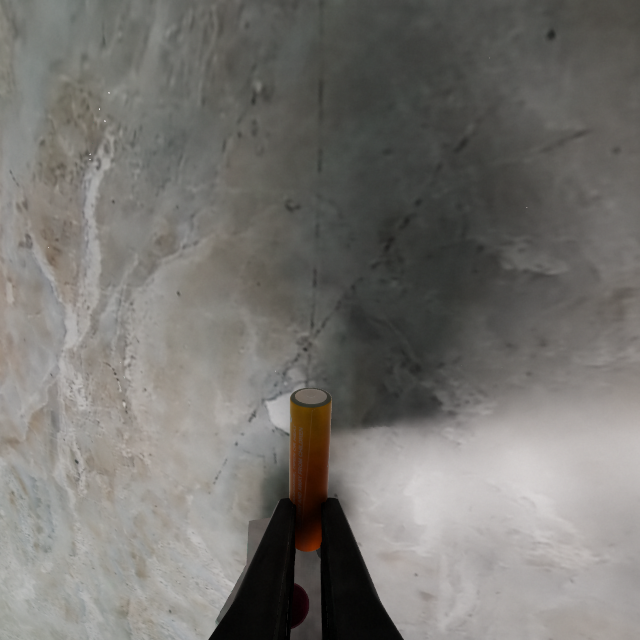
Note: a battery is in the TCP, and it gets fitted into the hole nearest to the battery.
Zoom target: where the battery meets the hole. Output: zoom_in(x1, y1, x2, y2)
zoom_in(170, 320, 490, 640)
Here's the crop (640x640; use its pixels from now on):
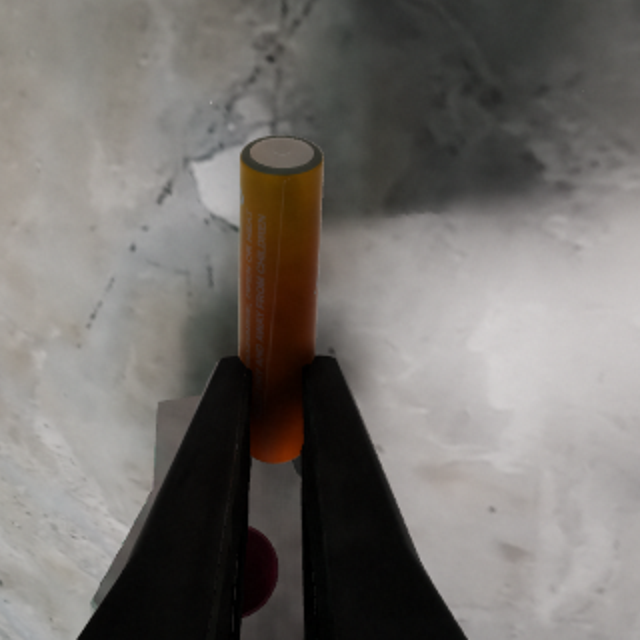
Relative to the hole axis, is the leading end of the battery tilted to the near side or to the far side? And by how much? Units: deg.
near side, 1 deg
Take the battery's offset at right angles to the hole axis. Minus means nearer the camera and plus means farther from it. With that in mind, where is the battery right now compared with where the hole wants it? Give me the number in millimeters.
+3.3 mm
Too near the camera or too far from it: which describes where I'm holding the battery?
Too far from it.
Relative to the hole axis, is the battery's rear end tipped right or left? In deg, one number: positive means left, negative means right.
0
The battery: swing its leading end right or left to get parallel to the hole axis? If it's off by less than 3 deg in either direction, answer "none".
none
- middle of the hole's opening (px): (233, 569)
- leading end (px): (274, 439)
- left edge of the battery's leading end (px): (238, 439)
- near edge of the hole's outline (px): (231, 615)
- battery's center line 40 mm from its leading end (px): (281, 182)
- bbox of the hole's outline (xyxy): [192, 527, 275, 615]
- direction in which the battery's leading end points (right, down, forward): [-0.03, 0.96, 0.27]
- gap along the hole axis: 19.7 mm
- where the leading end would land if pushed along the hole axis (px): (271, 544)
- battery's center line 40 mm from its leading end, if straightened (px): (282, 183)
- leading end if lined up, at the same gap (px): (235, 461)
